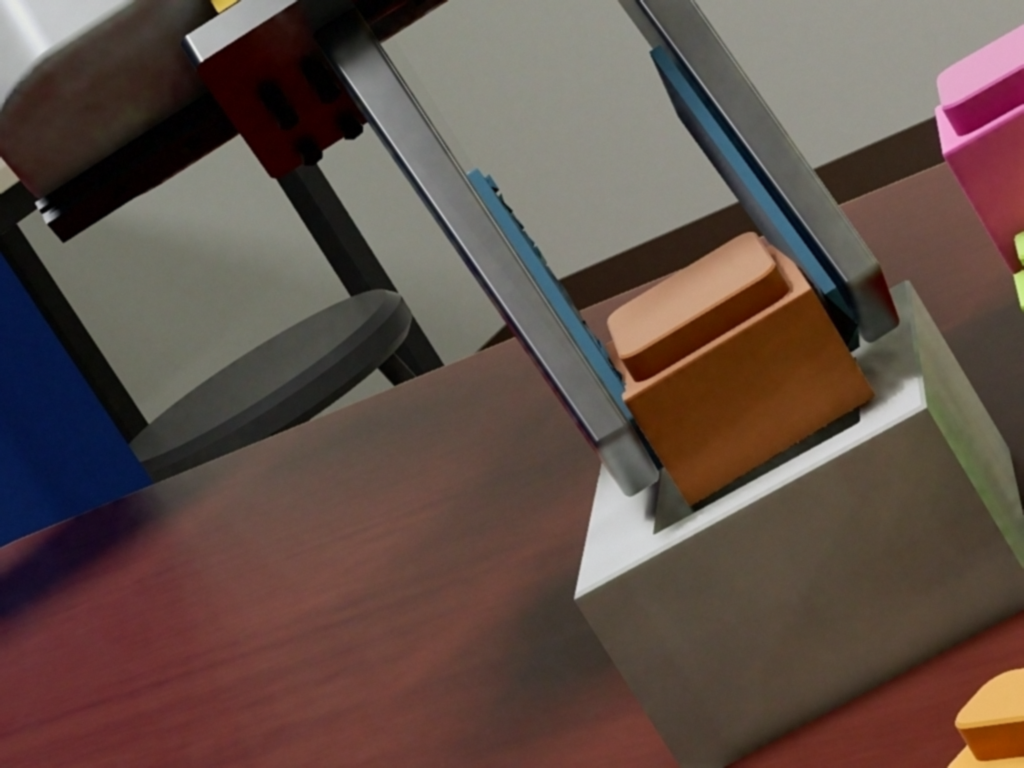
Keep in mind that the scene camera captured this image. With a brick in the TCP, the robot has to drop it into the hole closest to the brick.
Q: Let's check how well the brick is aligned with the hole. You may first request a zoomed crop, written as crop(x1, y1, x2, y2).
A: crop(580, 170, 1010, 600)
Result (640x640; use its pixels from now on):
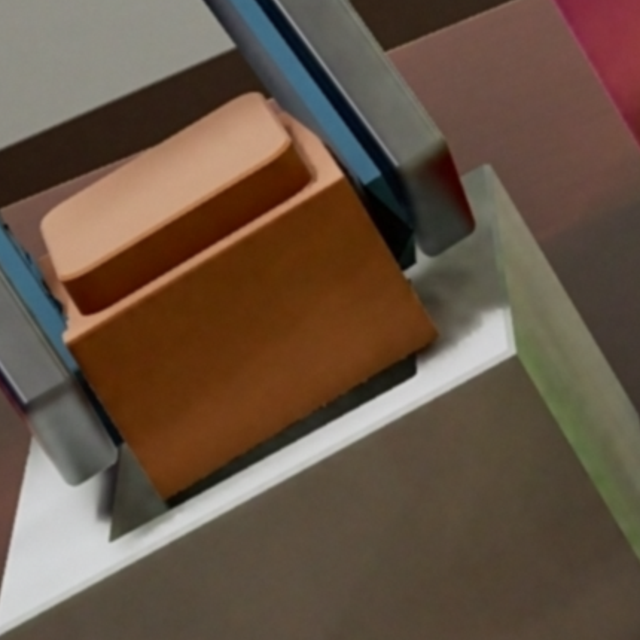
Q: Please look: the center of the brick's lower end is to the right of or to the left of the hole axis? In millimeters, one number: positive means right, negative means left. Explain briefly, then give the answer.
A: Lower end at (278, 375), hole at (263, 406)
Gap along the axis ≈ 2.1 mm
Pushed straight in, it lands at (289, 392)
Its miss has a component of 29.5 px right
Scale that way ≈ 9.88 px/mm
Offset = 29.5 / 9.88 = 3.0 mm
So: +3.0
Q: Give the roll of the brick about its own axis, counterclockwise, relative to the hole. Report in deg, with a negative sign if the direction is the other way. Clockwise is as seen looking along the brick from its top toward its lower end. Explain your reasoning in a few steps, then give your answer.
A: Across its lower end, its midline runs from (144, 455) to (413, 294)
Matched to the hole, that would run from (143, 448) to (416, 301)
So it's rolled about 8° counterclockwise
So: +8
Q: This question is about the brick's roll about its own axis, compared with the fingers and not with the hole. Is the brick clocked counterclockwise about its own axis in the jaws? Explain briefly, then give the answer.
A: Across its lower end, its midline runs from (144, 455) to (413, 294)
Square in the fingers, that would run from (146, 459) to (410, 291)
So it's rolled about 5° clockwise
So: no
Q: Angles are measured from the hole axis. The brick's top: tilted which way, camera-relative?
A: Toward the camera.
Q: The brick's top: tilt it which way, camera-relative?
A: Away from the camera.
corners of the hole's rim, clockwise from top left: (123, 435), (410, 277), (417, 375), (108, 544)
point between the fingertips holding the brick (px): (252, 314)
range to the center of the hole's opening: 46.1 cm
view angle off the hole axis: 75°
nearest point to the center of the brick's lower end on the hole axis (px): (253, 390)
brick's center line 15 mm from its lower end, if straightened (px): (203, 251)
